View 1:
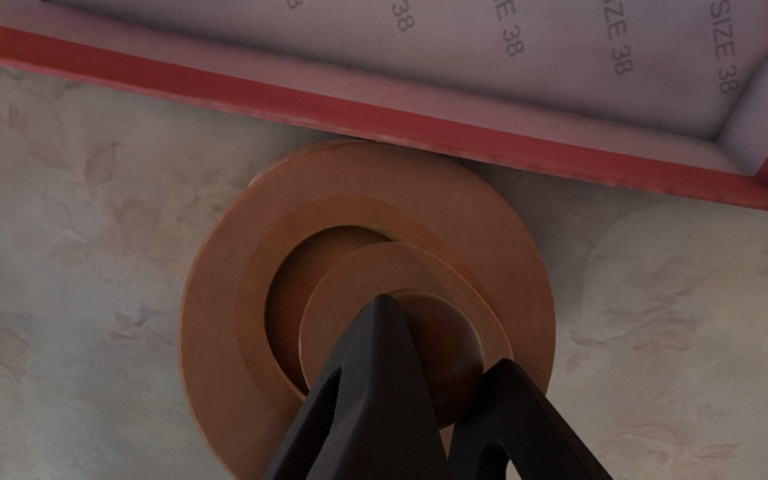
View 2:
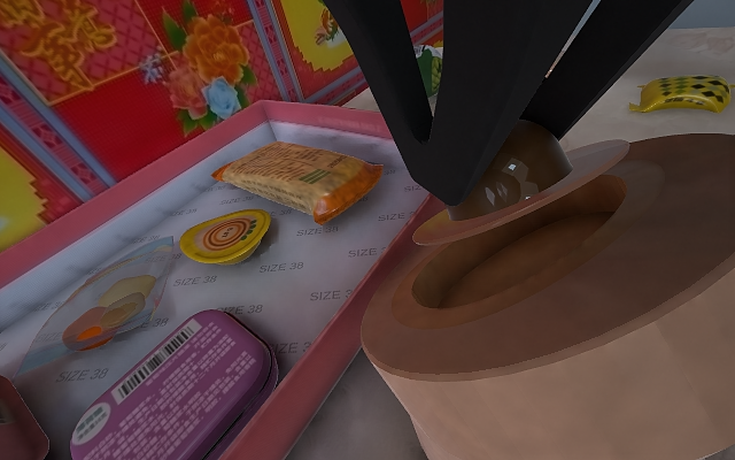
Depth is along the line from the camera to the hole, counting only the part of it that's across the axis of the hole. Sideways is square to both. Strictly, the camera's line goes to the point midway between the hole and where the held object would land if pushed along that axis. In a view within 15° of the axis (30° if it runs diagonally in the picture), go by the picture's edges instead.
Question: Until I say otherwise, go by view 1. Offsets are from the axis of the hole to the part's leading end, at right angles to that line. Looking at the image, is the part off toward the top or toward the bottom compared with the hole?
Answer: It's off toward the bottom of the image.
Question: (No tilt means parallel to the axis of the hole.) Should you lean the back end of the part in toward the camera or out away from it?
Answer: toward
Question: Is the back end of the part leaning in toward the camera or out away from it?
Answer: away
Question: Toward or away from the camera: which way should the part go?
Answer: Toward the camera
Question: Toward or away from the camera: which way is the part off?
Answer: Away from the camera
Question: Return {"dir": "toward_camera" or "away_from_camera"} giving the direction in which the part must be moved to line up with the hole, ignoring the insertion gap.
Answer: {"dir": "toward_camera"}
